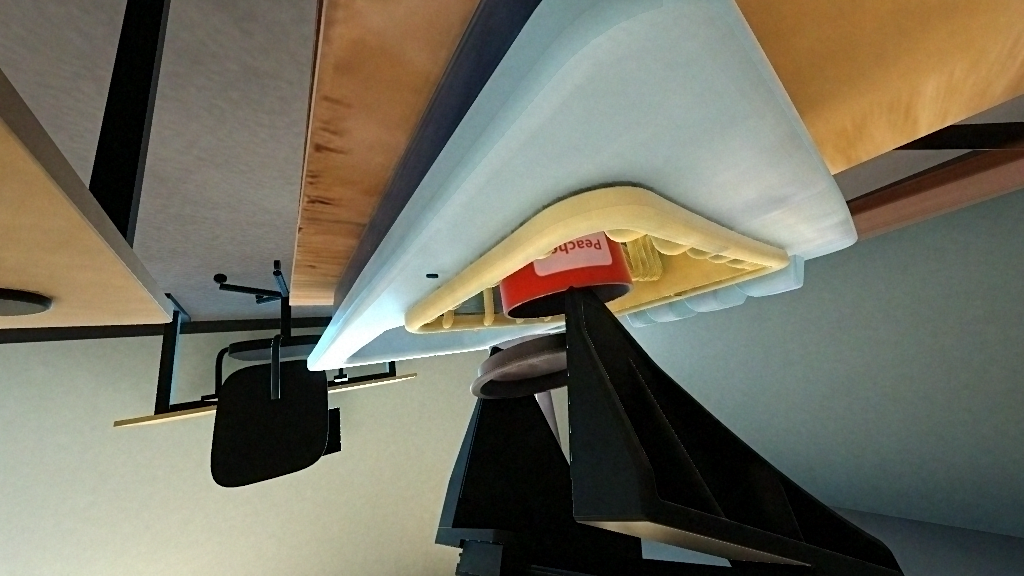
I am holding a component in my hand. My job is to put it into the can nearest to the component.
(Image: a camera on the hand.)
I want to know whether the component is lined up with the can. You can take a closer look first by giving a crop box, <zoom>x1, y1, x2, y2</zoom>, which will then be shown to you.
<zoom>300, 150, 670, 520</zoom>
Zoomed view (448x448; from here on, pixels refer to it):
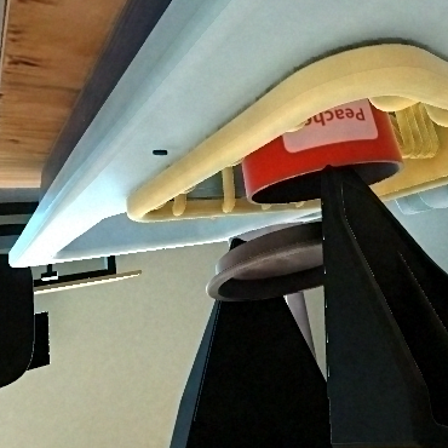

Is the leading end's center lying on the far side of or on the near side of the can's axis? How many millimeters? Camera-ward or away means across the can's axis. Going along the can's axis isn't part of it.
Can't tell exactly from this view: somewhere between 13.0 mm to the near side and 2.0 mm to the near side. I'd look again from closer, or from another side.

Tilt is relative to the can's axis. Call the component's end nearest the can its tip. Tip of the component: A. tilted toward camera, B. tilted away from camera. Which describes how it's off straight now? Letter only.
B

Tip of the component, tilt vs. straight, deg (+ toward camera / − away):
-14°
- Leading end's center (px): (292, 252)
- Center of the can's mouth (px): (323, 185)
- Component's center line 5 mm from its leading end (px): (296, 266)
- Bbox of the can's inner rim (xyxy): [251, 161, 399, 202]
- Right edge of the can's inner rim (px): (398, 169)
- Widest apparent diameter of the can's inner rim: 151 px
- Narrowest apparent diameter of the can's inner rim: 26 px
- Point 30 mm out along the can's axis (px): (341, 261)
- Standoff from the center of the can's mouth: 23.6 mm
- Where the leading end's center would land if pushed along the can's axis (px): (280, 191)
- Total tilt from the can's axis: 15°
